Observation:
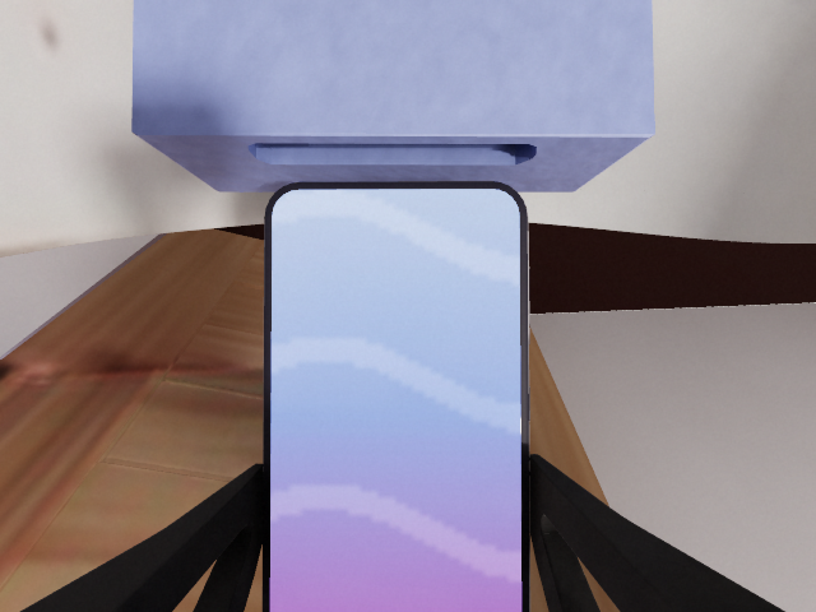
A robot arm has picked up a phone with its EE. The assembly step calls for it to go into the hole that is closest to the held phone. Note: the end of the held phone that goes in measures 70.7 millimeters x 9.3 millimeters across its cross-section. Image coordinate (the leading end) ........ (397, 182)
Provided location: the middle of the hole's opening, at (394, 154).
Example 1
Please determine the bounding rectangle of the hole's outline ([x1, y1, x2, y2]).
[242, 143, 543, 165]

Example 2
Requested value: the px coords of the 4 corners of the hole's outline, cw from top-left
(242, 143), (543, 144), (525, 165), (261, 164)

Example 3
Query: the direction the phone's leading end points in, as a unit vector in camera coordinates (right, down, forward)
[0.00, -1.00, 0.02]

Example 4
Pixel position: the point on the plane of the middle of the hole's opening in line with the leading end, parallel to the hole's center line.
(396, 157)

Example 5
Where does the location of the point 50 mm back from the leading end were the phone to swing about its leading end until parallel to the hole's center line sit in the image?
(398, 368)

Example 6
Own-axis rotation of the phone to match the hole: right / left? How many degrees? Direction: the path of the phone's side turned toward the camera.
Right, 2 degrees

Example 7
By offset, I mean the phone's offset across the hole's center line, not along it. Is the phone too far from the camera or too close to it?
Too far from the camera, by 1.5 mm.

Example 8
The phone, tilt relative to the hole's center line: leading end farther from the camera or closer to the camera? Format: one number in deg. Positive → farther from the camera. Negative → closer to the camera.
-1

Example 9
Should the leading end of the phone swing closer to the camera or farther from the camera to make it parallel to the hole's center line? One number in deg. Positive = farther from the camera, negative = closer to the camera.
1

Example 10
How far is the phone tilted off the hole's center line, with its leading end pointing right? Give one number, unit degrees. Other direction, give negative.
1

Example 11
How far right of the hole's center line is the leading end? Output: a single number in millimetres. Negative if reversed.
0.5

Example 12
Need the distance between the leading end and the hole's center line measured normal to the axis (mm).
1.6 mm
